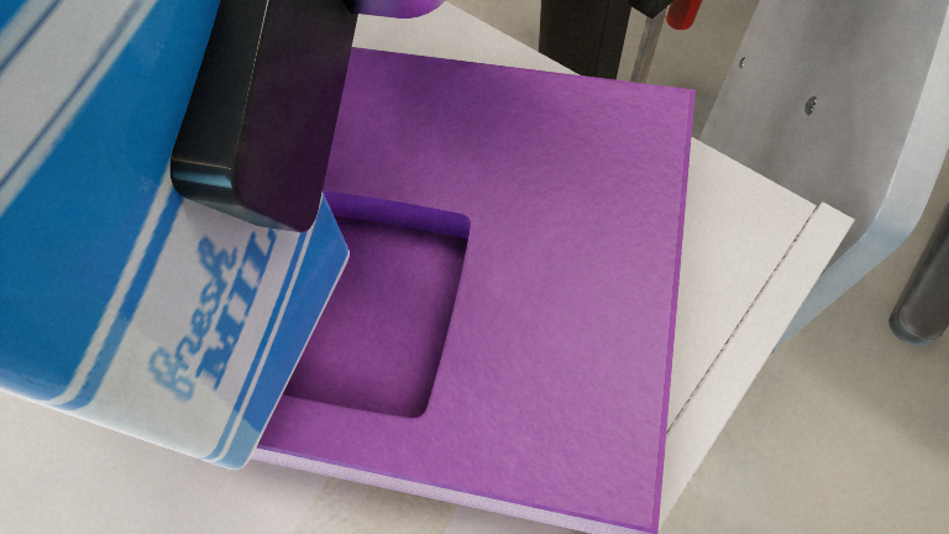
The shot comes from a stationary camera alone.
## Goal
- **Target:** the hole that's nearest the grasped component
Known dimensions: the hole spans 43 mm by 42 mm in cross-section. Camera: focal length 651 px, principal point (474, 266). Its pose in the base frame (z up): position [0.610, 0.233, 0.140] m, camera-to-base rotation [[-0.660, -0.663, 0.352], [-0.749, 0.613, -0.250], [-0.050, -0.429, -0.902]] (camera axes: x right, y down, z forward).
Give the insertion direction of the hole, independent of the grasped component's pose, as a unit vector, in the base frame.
[0.00, 0.00, -1.00]
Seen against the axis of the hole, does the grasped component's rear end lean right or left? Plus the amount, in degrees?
Right, 1°
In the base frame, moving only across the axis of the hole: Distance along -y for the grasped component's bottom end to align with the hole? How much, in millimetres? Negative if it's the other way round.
+21.9
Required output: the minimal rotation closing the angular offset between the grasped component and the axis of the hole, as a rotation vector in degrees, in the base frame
[0, 1, 0]
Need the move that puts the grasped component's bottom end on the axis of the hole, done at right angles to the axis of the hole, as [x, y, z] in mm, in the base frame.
[-4.2, -21.9, 0.0]
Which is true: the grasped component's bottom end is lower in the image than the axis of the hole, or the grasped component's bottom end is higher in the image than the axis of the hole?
Lower
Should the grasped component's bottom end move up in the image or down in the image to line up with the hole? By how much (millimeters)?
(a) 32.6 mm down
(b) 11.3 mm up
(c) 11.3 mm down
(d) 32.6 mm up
b
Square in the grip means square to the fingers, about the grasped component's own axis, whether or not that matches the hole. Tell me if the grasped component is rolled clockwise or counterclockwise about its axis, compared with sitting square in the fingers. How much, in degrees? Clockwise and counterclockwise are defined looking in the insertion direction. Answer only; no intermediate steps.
Clockwise, 9°
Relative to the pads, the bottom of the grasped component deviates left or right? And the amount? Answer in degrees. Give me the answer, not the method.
Left, 1°
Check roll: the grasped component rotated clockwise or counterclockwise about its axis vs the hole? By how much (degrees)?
Clockwise, 8°
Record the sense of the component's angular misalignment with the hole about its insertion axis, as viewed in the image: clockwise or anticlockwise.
clockwise
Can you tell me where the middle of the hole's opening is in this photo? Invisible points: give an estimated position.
(346, 292)
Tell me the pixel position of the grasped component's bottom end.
(201, 318)
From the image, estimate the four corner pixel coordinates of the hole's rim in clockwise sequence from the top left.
(281, 183), (476, 213), (425, 424), (204, 379)
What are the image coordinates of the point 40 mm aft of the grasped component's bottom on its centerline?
(49, 190)
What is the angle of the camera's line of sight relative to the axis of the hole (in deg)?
27°
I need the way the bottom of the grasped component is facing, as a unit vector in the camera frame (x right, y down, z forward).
[0.03, 0.42, 0.91]
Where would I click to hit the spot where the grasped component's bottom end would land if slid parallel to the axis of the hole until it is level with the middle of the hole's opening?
(239, 350)
